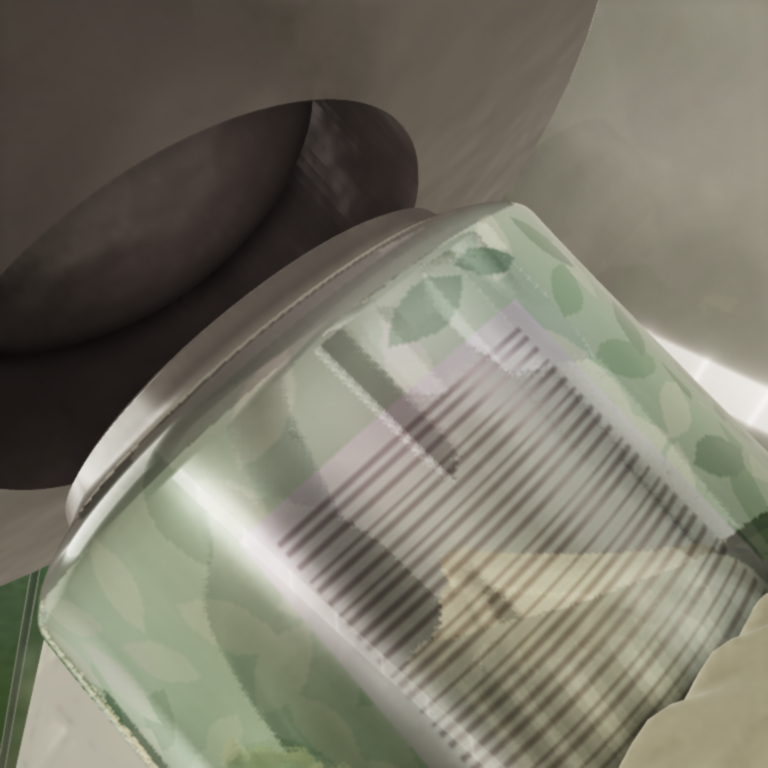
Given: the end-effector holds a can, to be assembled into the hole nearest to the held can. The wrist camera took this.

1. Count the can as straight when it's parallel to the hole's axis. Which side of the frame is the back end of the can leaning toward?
Right

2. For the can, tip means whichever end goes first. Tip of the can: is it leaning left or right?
Left.

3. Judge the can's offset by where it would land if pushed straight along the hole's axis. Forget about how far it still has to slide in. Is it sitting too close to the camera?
Yes

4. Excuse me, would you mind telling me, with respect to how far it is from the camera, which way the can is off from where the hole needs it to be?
Too near the camera

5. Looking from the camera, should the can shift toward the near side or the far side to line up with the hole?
Far side

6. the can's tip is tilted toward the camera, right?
yes
